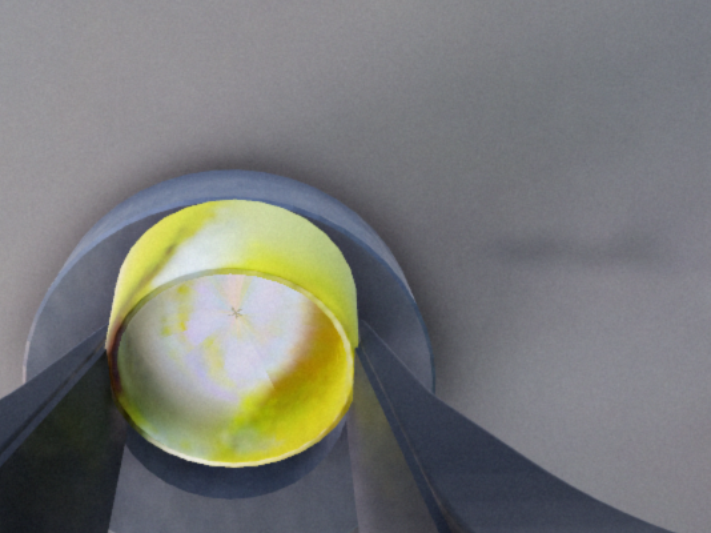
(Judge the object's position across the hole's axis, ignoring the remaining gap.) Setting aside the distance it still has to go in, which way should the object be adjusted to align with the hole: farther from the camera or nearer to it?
Farther
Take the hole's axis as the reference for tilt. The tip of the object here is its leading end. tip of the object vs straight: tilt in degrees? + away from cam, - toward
-11°
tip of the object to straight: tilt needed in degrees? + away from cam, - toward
+11°
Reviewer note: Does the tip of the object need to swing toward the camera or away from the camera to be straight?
The tip needs to swing 11° away from the camera.
